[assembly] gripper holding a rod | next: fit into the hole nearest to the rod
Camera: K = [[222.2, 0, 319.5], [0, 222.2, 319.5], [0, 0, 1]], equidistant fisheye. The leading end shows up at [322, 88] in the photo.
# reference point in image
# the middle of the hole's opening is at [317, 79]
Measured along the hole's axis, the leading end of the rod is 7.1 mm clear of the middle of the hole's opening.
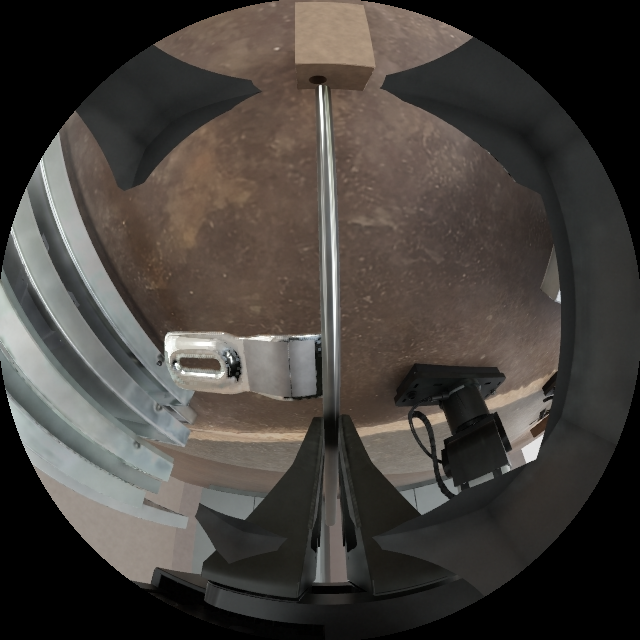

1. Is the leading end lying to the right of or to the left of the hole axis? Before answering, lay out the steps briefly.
Leading end at [322, 88], hole at [317, 79]
Gap along the axis ≈ 7.1 mm
Pushed straight in, it lands at [322, 78]
Its miss has a component of 4.4 px to the right
Scale that way ≈ 2.09 px/mm
Offset = 4.4 / 2.09 = 2.1 mm
So: Right

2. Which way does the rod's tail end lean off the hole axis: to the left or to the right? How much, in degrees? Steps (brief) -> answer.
Leading end at [322, 88]
50 mm back along its center line: [326, 167]
If it were straight, that would be at [326, 177]
The difference has a component of 0.1 px to the left
At about 2.38 px/mm, that's 0.1 / 2.38 = 0.0 mm
Its tail end leans asin(0.0 / 50) = 0° that way
So: 0 degrees

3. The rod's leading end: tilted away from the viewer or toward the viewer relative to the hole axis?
Away

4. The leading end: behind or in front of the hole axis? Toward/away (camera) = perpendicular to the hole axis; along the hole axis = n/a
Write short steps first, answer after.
Leading end at [322, 88], hole at [317, 79]
Gap along the axis ≈ 7.1 mm
Pushed straight in, it lands at [322, 78]
Its miss has a component of 1.6 px toward the viewer
Scale that way ≈ 1.0 px/mm
Offset = 1.6 / 1.0 = 1.6 mm
So: In front
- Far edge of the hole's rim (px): [318, 84]
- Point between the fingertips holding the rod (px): [331, 422]
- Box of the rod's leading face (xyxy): [314, 83, 330, 93]
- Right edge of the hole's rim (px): [327, 79]
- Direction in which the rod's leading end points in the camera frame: [-0.03, -0.98, -0.19]
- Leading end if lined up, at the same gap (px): [318, 90]
